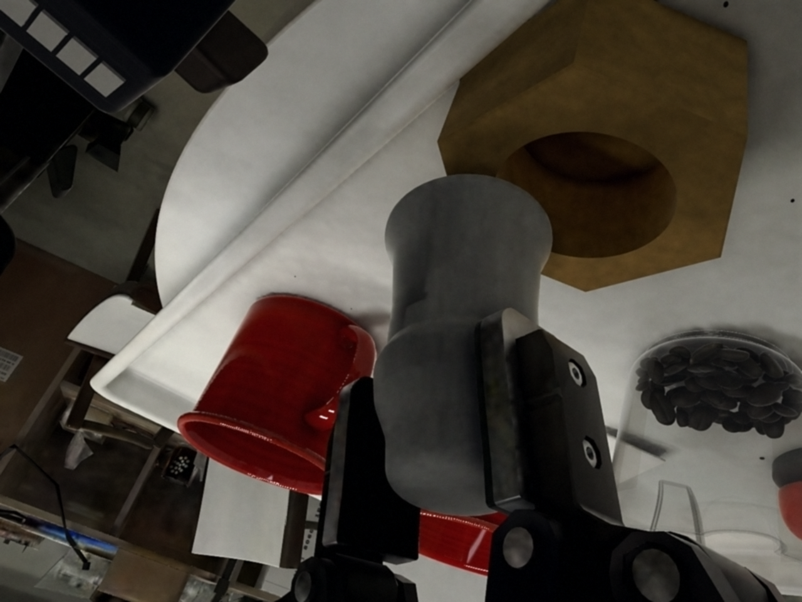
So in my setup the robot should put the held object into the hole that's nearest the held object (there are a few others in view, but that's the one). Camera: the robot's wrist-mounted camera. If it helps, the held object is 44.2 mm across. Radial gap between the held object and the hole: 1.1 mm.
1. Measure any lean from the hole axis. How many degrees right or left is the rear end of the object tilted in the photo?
11° right.

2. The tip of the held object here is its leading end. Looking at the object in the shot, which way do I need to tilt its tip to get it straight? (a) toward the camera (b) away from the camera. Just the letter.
a

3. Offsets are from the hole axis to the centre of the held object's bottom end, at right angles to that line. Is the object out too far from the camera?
Yes

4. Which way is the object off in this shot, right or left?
It's off to the left.
